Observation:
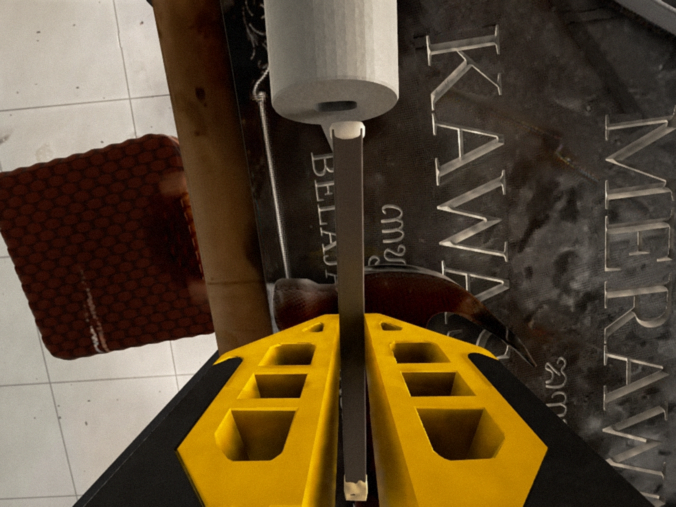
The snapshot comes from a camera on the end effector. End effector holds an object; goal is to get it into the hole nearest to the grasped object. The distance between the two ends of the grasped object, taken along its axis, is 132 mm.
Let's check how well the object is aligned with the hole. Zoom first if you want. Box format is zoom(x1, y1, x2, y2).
zoom(230, 60, 410, 240)
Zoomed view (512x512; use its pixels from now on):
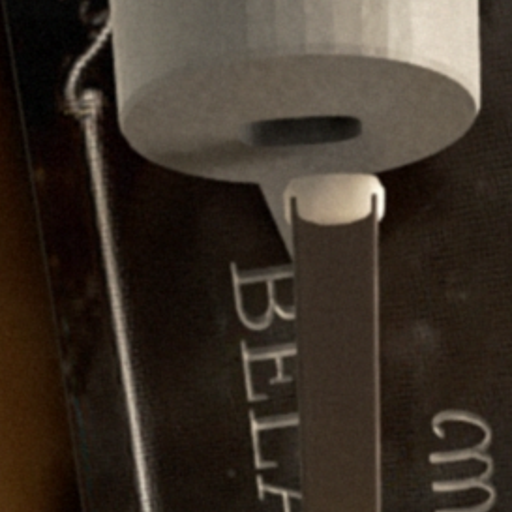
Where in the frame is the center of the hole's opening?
(300, 131)
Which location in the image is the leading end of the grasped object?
(333, 176)
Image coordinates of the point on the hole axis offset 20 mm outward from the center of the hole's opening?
(310, 354)
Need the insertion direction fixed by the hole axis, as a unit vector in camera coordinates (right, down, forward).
[-0.05, -0.99, -0.14]
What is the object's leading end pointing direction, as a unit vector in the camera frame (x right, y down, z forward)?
[-0.03, -0.97, -0.24]
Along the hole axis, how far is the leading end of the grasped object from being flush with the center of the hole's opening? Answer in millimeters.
4 mm
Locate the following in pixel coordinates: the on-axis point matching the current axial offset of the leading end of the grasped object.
(302, 173)
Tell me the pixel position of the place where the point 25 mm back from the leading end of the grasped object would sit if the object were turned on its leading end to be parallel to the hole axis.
(345, 443)
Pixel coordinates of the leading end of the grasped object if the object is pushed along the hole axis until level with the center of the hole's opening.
(331, 135)
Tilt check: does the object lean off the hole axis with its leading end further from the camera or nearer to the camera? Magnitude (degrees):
nearer, 6°
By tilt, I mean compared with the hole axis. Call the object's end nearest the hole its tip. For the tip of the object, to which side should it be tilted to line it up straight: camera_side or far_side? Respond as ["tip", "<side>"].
["tip", "far_side"]
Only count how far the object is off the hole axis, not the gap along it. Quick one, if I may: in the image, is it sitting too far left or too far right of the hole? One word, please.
right
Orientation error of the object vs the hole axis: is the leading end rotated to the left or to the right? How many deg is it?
right, 1°
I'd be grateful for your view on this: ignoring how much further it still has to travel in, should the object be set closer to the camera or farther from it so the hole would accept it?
closer
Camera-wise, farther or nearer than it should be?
Farther
